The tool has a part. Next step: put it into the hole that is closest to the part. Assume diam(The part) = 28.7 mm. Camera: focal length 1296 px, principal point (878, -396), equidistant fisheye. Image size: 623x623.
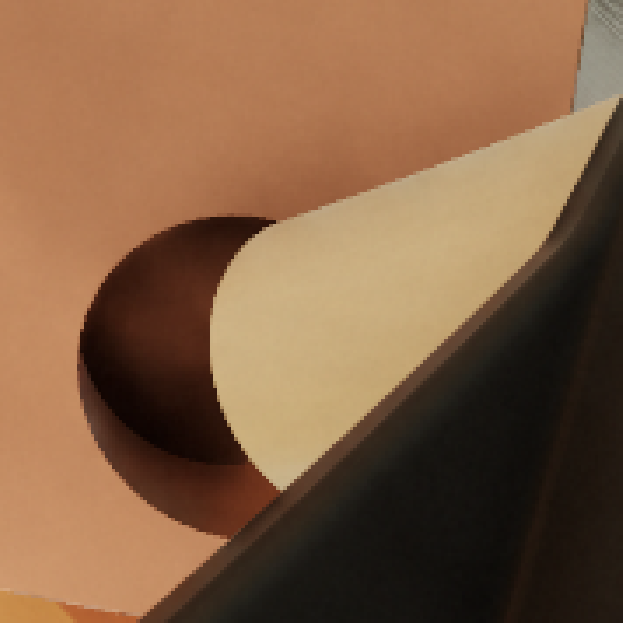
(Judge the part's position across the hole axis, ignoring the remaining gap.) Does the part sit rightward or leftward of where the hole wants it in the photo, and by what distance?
Rightward, 7.3 mm
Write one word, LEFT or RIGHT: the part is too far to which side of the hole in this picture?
RIGHT
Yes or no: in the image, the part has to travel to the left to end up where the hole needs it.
Yes
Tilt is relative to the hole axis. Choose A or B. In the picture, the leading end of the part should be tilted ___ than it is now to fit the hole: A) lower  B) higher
B
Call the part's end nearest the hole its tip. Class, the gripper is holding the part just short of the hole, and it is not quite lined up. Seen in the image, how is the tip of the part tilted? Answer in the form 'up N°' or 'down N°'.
down 19°
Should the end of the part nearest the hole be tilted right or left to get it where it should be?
right
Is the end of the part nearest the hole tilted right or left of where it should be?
left
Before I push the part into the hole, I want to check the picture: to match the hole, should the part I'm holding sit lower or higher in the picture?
lower
